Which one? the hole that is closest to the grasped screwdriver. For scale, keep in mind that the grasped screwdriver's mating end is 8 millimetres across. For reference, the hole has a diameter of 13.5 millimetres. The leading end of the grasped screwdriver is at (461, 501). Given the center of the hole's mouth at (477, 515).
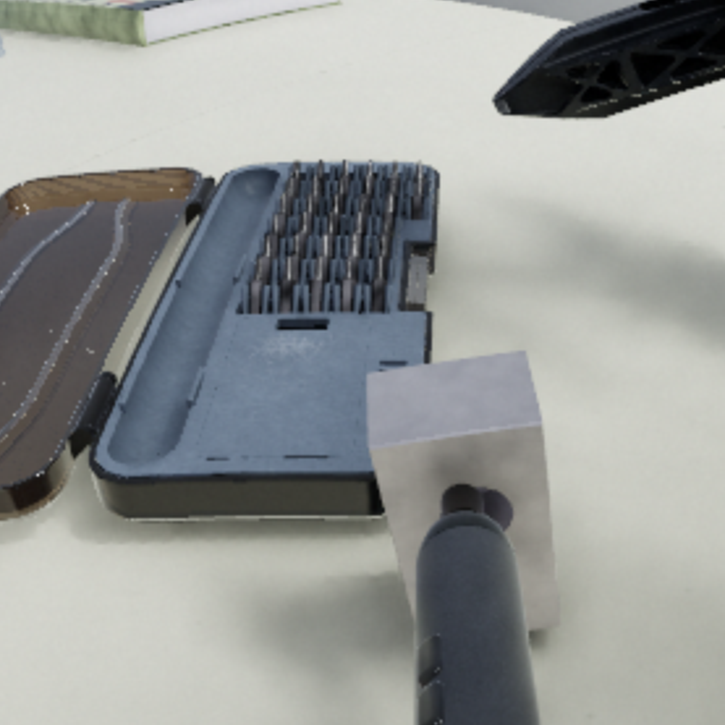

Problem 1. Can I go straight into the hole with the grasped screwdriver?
No. Swing the grasped screwdriver's rear end 13 deg to the far side, pivoting on its leading end. Move the grasped screwdriver 2.4 mm right and 5.5 mm to the far side. Then guide it straight in.
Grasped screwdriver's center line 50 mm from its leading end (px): (473, 663)
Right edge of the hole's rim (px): (514, 511)
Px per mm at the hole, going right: 5.5
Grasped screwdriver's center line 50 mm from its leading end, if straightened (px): (486, 718)
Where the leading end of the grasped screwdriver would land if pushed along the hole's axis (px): (461, 494)
